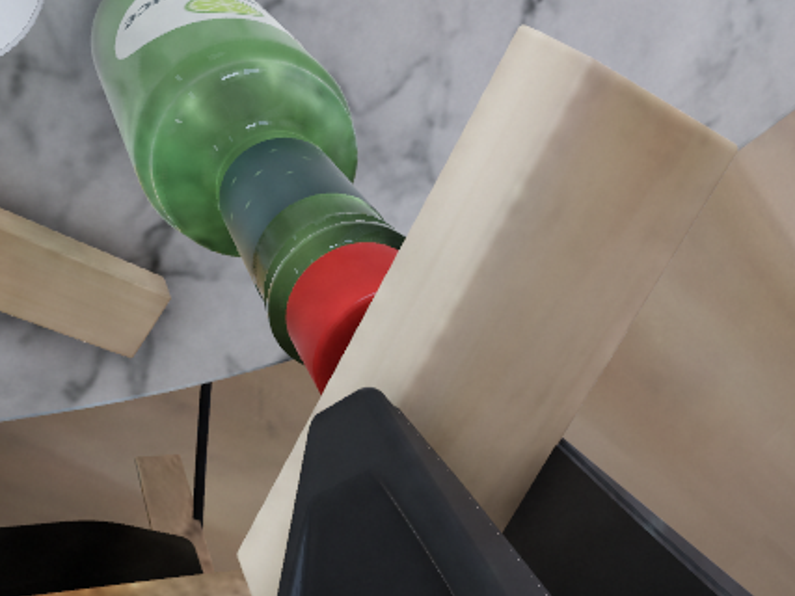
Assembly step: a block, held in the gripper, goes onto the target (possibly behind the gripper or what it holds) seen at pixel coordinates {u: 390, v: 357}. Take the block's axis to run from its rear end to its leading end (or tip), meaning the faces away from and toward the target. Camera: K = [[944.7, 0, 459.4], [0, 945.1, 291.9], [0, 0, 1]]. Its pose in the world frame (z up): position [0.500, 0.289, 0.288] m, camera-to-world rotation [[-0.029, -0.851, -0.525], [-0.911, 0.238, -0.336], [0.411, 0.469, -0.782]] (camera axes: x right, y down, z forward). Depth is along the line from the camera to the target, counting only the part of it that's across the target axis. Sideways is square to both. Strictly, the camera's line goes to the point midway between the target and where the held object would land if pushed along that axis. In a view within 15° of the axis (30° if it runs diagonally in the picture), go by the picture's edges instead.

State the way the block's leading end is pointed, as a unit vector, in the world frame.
[-0.01, 0.02, -1.00]
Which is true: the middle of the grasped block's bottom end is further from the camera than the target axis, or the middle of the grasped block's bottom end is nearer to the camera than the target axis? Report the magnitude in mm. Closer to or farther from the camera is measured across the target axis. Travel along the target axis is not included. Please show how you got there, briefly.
Leading end at (446, 334), target at (390, 357)
Gap along the axis ≈ 16.2 mm
Pushed straight on, it lands at (400, 276)
Its miss has a component of 59.9 px nearer to the camera
Scale that way ≈ 5.54 px/mm
Offset = 59.9 / 5.54 = 10.8 mm
=> 10.8 mm nearer
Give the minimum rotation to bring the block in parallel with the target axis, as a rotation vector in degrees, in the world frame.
[-1, -1, 0]
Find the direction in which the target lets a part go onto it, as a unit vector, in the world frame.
[0.00, 0.00, -1.00]
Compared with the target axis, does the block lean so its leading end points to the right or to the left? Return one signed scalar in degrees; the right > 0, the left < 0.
-1
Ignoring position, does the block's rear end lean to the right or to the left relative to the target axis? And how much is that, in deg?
1 degree right
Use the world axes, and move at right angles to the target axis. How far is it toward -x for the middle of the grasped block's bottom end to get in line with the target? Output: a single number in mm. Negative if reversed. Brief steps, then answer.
Move to the right ≈ -8.0 mm, along [0.44, -0.90, 0.00]
Move further from the camera ≈ 10.8 mm, along [-0.90, -0.44, 0.00]
x: -8.0 × 0.44 + 10.8 × -0.9 = -13.2 mm
=> 13.2
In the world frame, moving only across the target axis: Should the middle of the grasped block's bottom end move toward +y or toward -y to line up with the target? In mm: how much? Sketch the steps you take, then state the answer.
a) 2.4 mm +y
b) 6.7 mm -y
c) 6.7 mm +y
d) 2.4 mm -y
Move to the right ≈ -8.0 mm, along [0.44, -0.90, 0.00]
Move further from the camera ≈ 10.8 mm, along [-0.90, -0.44, 0.00]
y: -8.0 × -0.9 + 10.8 × -0.44 = 2.4 mm
=> a
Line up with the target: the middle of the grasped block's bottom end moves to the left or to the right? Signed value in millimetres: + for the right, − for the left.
-8.0
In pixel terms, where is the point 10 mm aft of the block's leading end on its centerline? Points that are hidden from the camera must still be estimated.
(481, 375)
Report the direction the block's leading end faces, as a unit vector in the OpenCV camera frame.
[-0.43, -0.46, 0.78]
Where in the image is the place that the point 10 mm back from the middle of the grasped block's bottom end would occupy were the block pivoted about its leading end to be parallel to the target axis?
(480, 376)
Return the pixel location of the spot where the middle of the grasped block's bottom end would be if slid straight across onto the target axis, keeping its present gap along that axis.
(433, 421)
